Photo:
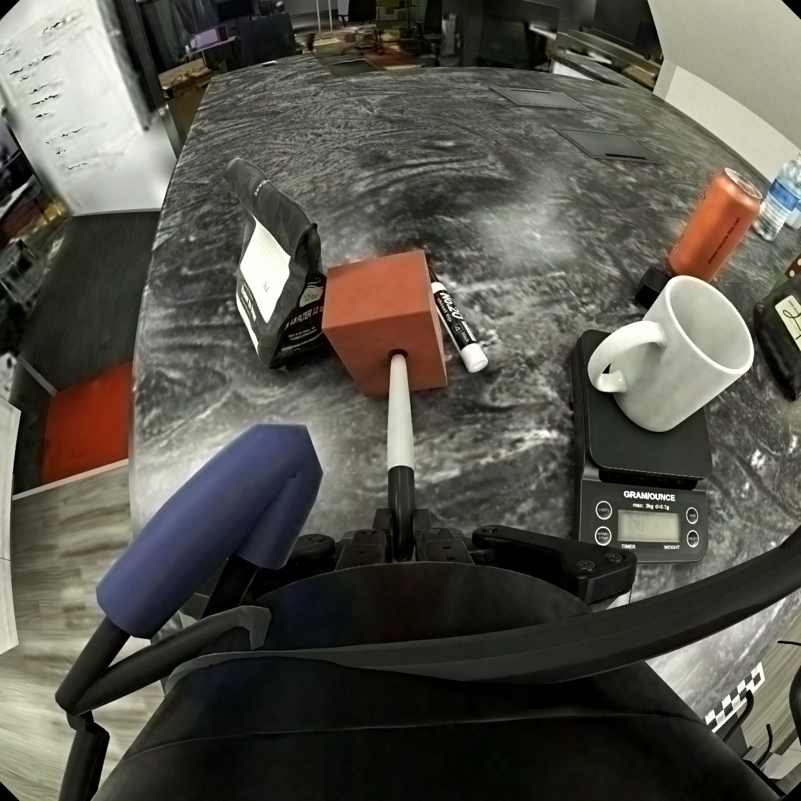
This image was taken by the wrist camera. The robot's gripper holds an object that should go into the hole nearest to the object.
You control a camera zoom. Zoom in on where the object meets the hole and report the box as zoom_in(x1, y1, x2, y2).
zoom_in(350, 330, 450, 430)
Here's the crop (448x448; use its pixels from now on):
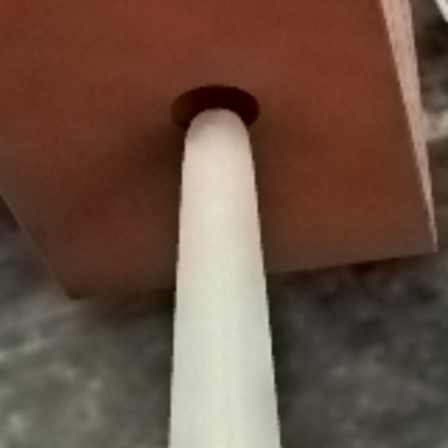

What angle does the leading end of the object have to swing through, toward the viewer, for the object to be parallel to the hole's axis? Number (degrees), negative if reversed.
14

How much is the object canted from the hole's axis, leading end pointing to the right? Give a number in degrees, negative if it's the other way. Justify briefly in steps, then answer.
Leading end at [216, 121]
50 mm back along its center line: [222, 384]
If it were straight, that would be at [228, 433]
The difference has a component of 4.1 px to the left
At about 7.62 px/mm, that's 4.1 / 7.62 = 0.5 mm
Its back end leans asin(0.5 / 50) = 1° that way, so its leading end points to the right
So: 1

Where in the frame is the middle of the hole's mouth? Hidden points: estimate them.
[214, 110]

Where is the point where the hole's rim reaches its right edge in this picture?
[259, 109]

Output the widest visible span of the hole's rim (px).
90 px

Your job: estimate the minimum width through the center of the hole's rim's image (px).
50 px

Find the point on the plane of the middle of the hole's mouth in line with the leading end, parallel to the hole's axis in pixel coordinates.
[216, 112]
